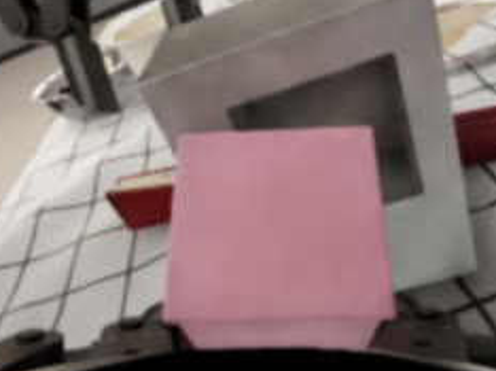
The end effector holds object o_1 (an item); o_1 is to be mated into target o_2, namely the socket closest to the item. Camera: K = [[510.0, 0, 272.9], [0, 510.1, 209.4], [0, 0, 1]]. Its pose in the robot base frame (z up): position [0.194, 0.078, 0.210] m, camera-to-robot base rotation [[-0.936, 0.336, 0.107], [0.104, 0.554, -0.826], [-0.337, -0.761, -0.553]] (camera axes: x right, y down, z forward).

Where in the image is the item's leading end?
(277, 178)
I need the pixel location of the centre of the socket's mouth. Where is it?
(330, 153)
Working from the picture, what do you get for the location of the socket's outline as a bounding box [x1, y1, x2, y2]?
[224, 51, 425, 234]
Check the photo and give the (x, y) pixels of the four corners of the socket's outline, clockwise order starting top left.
(224, 108), (394, 51), (425, 194), (280, 234)
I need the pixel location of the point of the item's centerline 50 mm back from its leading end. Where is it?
(281, 345)
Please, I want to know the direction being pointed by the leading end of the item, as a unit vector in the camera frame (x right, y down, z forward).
[-0.02, -0.88, 0.47]
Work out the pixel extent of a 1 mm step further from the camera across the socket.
2.7
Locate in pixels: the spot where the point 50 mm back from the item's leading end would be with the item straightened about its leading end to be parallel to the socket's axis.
(280, 298)
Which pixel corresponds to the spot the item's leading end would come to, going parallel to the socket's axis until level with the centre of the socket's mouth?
(276, 153)
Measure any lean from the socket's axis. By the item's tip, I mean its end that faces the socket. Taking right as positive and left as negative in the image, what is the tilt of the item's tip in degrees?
3°
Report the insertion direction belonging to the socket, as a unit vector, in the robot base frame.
[-0.10, -0.99, 0.00]
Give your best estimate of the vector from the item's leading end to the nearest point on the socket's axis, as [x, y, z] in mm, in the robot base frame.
[-16.4, 1.7, -6.2]
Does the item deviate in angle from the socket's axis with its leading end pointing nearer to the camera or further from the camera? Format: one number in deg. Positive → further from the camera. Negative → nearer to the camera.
-26
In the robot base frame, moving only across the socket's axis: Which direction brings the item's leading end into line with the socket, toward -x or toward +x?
-x
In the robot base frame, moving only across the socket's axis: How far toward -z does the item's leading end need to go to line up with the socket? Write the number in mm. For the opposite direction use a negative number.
6.2
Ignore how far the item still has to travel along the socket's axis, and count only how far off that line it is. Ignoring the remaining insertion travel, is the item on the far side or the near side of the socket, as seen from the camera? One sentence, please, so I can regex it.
It is on the near side.
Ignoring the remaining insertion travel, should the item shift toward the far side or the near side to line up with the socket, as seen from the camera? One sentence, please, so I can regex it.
It should shift toward the far side.
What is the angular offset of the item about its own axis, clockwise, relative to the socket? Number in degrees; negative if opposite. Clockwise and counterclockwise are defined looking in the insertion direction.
17
